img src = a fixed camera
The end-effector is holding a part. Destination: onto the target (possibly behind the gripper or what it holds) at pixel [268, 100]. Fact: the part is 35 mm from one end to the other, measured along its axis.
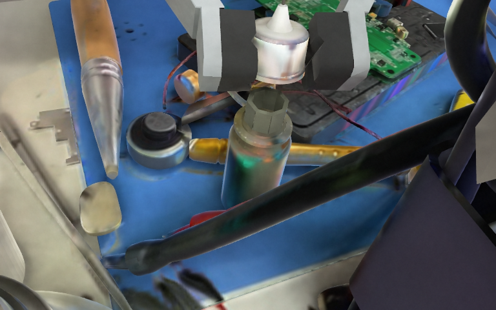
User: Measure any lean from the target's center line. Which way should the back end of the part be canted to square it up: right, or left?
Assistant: It should be canted right.
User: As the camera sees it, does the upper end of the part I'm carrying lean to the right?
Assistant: No
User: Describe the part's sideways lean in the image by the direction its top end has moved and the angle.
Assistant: Left, 3°
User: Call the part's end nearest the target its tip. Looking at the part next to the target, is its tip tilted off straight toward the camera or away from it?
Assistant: Its tip is tilted off toward the camera.
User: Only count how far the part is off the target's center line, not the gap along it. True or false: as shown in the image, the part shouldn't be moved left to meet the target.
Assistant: True
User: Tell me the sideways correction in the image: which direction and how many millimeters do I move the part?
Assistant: Right, 1 mm
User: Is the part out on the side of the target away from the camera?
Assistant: Yes
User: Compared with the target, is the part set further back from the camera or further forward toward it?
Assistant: Further back
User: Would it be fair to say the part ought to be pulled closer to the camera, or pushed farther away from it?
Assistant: pulled
